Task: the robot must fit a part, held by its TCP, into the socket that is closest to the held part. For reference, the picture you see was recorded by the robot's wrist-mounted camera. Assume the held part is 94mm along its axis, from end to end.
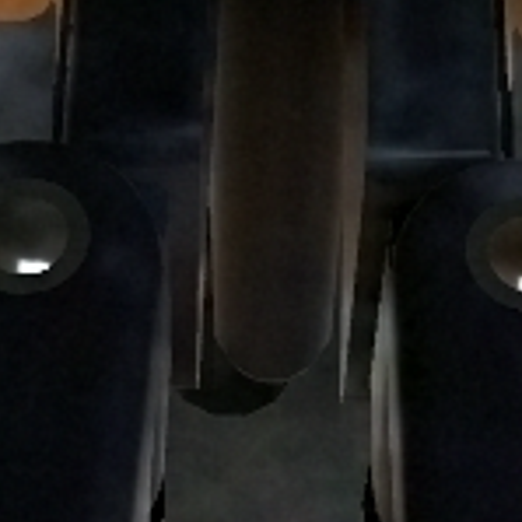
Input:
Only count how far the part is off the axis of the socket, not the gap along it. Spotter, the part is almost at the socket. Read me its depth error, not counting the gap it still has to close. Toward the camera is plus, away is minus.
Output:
+2.6 mm
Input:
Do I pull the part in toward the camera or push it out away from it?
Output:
Push it out away from the camera, 2.6 mm.
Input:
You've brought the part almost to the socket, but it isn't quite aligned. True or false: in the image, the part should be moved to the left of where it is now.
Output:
True
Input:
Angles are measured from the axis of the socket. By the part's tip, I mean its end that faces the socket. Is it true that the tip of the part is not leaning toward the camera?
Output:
Yes
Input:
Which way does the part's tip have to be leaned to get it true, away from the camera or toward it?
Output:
Toward
